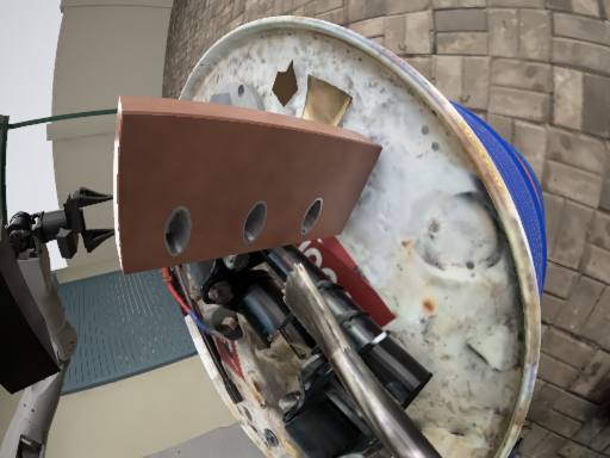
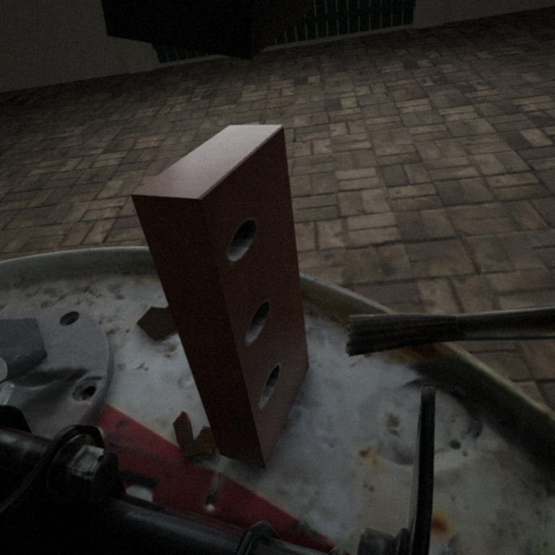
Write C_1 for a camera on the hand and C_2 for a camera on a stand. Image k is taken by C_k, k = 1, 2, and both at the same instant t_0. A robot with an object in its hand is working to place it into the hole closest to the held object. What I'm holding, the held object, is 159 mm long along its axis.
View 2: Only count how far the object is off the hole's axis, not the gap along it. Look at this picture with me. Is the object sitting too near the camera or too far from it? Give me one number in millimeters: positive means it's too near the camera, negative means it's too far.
+3.1 mm

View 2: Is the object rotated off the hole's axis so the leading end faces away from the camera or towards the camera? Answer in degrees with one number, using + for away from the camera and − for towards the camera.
5

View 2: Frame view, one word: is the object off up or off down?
up

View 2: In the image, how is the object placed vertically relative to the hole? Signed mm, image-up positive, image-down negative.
+0.7 mm

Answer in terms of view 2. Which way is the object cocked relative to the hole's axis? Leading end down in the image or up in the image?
down
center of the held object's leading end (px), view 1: (291, 281)
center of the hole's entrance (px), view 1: (254, 223)
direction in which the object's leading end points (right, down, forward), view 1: [-0.45, -0.53, 0.71]
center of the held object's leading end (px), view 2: (346, 334)
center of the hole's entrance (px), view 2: (258, 321)
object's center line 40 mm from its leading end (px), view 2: (496, 328)
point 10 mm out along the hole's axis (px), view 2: (286, 326)
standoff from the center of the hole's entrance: 30.2 mm
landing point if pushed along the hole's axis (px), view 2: (255, 318)
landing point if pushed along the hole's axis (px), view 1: (247, 227)

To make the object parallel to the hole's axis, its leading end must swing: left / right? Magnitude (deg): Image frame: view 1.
left, 6°

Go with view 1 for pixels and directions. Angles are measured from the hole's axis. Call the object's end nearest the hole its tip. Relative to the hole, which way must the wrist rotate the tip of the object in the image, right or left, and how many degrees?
Left, 6 degrees
